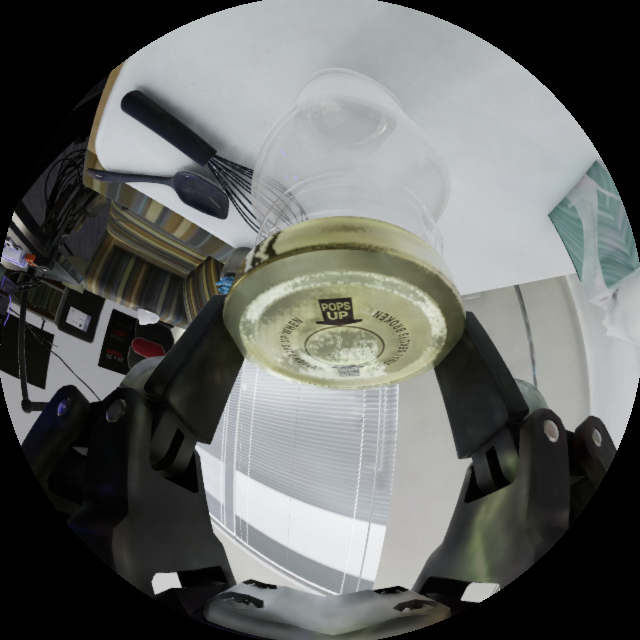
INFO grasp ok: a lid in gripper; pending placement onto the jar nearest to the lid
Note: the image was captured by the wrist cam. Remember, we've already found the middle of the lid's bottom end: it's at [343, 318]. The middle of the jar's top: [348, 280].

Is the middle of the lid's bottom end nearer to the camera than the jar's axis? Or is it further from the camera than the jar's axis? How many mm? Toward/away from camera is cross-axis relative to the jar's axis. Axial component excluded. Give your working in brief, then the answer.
Leading end at [343, 318], jar at [348, 280]
Gap along the axis ≈ 13.1 mm
Pushed straight on, it lands at [344, 280]
Its miss has a component of 0.1 px further from the camera
Scale that way ≈ 1.61 px/mm
Offset = 0.1 / 1.61 = 0.1 mm
Answer: further, 0.1 mm
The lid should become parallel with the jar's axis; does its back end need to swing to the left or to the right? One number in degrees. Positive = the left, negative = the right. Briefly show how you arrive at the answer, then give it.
Leading end at [343, 318]
10 mm back along its center line: [343, 348]
If it were straight, that would be at [342, 352]
The difference has a component of 0.4 px to the right
At about 3.64 px/mm, that's 0.4 / 3.64 = 0.1 mm
Its back end leans asin(0.1 / 10) = 1° that way, so its leading end points to the left
Answer: 1
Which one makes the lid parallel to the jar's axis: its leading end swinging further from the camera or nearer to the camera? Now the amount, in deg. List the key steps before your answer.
Leading end at [343, 318]
10 mm back along its center line: [343, 348]
If it were straight, that would be at [342, 352]
The difference has a component of 2.3 px nearer to the camera
At about 0.82 px/mm, that's 2.3 / 0.82 = 2.8 mm
Its back end leans asin(2.8 / 10) = 16° that way, so its leading end points further from the camera
Answer: nearer, 16°
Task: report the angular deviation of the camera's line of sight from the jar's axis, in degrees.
59°
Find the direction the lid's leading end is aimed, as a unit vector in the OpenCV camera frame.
[0.08, -0.80, 0.60]
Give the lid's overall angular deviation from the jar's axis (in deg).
16°
